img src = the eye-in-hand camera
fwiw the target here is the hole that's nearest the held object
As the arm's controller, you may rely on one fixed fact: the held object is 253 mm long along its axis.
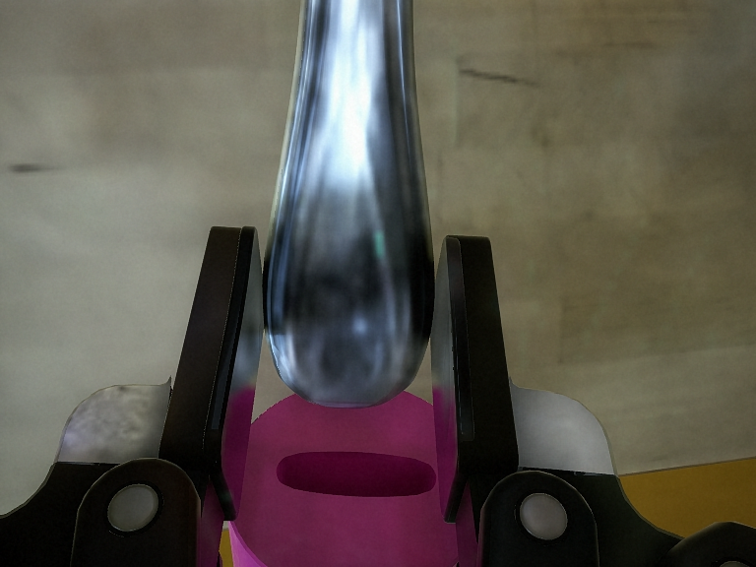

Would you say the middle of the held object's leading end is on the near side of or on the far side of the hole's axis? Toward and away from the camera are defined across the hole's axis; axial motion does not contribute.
Near side
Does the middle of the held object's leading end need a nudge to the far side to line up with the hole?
Yes
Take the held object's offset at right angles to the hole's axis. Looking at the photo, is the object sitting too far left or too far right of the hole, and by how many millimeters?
Too far left, 3.1 mm
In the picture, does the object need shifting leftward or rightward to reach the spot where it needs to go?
It needs shifting rightward.
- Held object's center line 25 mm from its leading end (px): (349, 283)
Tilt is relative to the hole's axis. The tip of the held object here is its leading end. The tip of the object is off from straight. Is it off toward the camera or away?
toward
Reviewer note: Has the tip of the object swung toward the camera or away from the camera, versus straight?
The tip has swung 9° toward the camera.
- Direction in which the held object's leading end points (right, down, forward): [-0.05, 0.88, 0.48]
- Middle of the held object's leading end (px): (344, 405)
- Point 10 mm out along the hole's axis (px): (358, 441)
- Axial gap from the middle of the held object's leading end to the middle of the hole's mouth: 22.3 mm
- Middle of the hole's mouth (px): (356, 473)
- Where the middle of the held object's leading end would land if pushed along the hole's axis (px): (340, 481)
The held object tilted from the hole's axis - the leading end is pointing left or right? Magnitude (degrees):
1 degree right
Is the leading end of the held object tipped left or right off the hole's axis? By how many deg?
1 degree right
